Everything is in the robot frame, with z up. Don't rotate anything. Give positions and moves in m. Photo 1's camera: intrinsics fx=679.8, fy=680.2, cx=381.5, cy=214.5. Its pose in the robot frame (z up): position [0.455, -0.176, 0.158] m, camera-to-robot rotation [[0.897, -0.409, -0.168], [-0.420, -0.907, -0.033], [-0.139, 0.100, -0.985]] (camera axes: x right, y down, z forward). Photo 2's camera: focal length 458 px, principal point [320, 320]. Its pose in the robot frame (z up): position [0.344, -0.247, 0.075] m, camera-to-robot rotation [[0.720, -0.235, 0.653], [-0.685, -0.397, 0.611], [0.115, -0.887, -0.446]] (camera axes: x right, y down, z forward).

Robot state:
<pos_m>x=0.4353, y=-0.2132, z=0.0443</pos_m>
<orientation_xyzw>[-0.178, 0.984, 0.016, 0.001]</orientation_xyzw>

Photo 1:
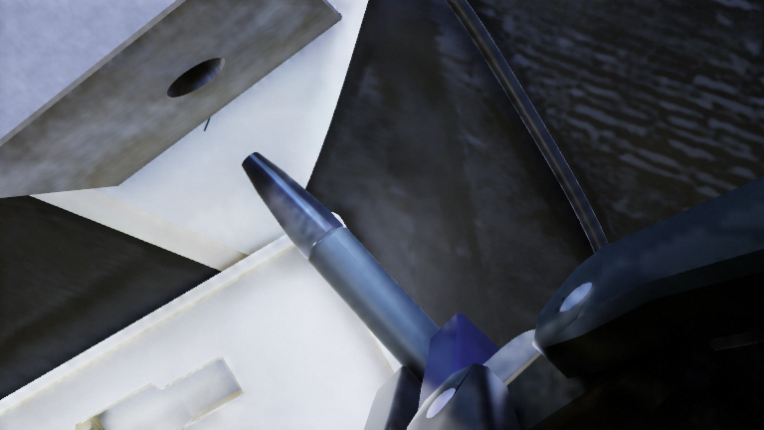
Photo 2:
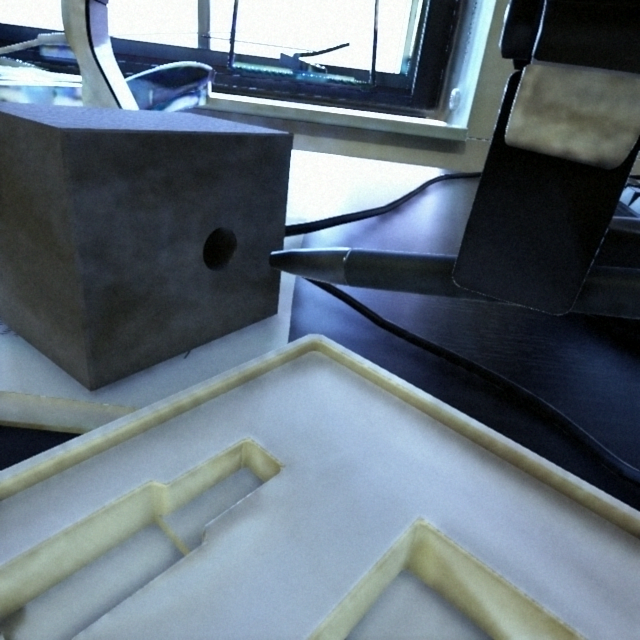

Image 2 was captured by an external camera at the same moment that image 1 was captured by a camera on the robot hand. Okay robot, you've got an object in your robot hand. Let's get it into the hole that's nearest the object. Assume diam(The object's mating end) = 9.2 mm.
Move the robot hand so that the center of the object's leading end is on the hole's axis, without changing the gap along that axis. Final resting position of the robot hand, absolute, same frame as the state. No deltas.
x=0.4349, y=-0.2133, z=0.0417

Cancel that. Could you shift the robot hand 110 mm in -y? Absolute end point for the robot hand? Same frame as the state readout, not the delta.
x=0.4353, y=-0.3232, z=0.0443
